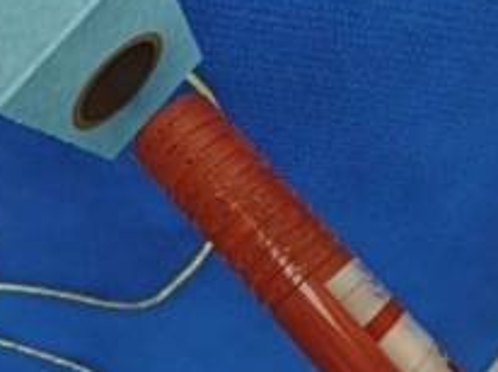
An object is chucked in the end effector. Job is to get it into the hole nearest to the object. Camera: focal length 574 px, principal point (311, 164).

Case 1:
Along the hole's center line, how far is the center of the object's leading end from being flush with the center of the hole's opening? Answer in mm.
10.8 mm
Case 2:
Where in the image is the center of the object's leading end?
(169, 124)
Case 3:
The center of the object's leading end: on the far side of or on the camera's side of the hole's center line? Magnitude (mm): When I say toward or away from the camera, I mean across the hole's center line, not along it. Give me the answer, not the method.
2.5 mm to the far side
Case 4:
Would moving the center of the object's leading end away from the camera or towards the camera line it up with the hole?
towards
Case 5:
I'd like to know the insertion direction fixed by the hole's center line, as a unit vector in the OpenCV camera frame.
[-0.77, -0.64, 0.02]
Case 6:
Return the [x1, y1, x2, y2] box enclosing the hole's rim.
[80, 41, 155, 122]
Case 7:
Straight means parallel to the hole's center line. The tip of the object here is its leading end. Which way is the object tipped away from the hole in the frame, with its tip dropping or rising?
rising
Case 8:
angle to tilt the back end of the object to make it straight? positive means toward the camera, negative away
-8°
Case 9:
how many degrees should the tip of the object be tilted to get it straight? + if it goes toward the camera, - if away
+8°
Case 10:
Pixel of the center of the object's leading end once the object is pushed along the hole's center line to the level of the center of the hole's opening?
(123, 86)
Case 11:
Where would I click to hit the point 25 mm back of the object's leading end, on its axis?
(262, 228)
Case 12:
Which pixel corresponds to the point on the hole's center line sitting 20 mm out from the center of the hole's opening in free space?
(208, 155)
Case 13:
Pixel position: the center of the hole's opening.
(119, 82)
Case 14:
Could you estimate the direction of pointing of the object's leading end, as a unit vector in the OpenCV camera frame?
[-0.67, -0.72, 0.18]
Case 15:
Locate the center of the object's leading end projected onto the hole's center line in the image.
(167, 121)
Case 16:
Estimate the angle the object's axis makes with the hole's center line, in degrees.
12
